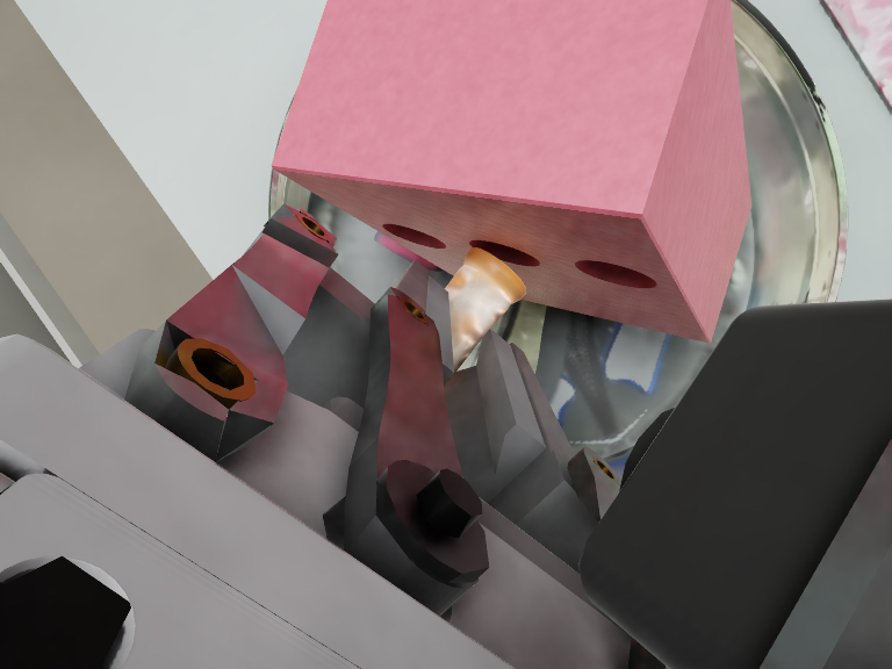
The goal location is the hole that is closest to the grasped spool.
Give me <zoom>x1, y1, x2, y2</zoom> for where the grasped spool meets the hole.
<zoom>430, 220, 620, 410</zoom>
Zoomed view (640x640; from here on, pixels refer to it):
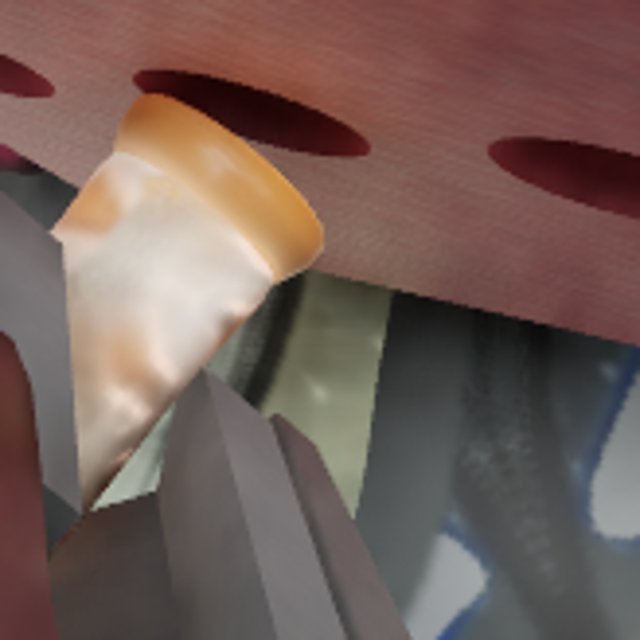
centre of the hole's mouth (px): [250, 115]
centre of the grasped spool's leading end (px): [234, 168]
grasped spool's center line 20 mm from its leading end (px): [80, 357]
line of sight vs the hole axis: 78°
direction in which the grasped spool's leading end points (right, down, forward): [0.63, -0.77, 0.08]
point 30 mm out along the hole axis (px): [139, 465]
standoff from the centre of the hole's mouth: 0.46 cm
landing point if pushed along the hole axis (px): [251, 115]

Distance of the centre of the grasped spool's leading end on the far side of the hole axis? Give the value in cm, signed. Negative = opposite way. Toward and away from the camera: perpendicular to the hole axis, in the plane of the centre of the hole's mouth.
0.02

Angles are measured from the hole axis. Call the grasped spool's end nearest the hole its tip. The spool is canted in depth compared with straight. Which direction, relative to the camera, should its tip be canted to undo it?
Toward the camera

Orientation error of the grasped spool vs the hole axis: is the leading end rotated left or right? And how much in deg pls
right, 21°

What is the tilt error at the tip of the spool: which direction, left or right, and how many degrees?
Right, 21°
